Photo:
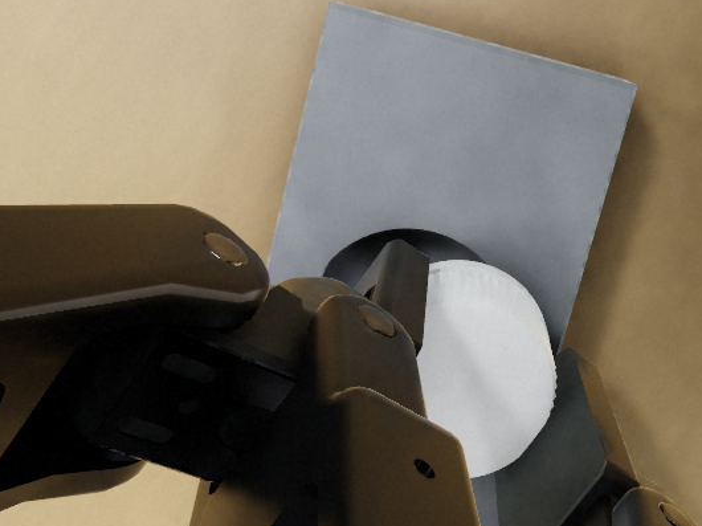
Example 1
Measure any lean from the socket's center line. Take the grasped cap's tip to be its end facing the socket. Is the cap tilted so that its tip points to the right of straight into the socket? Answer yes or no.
no

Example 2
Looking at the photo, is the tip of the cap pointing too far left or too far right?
It's pointing too far left.

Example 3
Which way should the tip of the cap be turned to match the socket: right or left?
Right

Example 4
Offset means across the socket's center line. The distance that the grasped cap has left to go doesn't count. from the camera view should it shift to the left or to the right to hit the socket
to the left

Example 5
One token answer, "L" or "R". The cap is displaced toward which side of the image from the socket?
R

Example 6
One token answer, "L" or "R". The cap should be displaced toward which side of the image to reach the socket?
L
